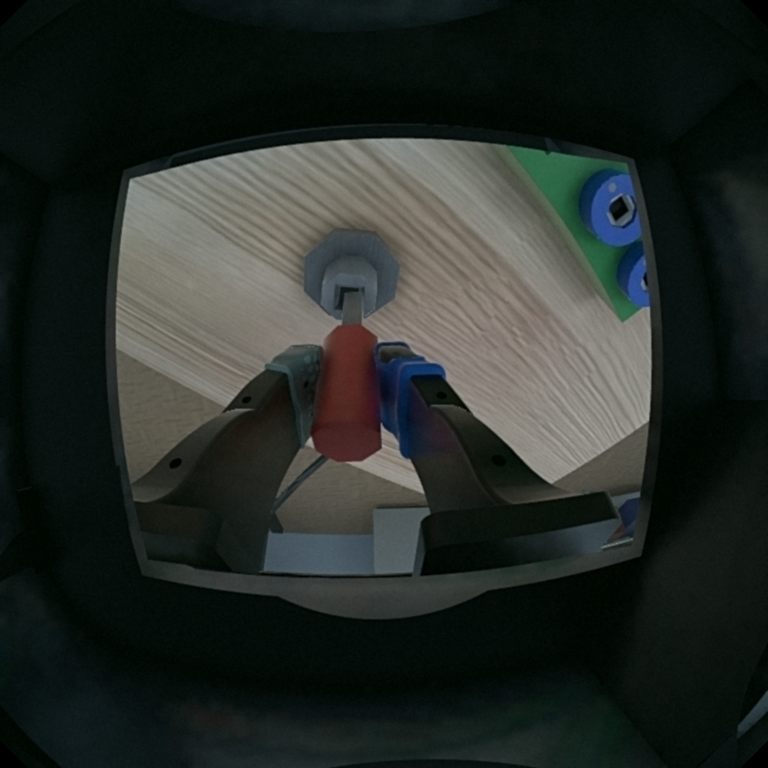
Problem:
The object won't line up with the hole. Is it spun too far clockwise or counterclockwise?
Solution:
It's spun 9° too far counterclockwise.
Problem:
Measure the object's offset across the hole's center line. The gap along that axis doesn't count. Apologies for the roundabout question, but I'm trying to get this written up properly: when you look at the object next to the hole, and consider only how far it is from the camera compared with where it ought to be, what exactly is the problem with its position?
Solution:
It's too close to the camera
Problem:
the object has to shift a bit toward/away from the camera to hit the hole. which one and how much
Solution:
away, 2 mm
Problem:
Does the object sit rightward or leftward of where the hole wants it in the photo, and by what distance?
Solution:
Rightward, 2 mm
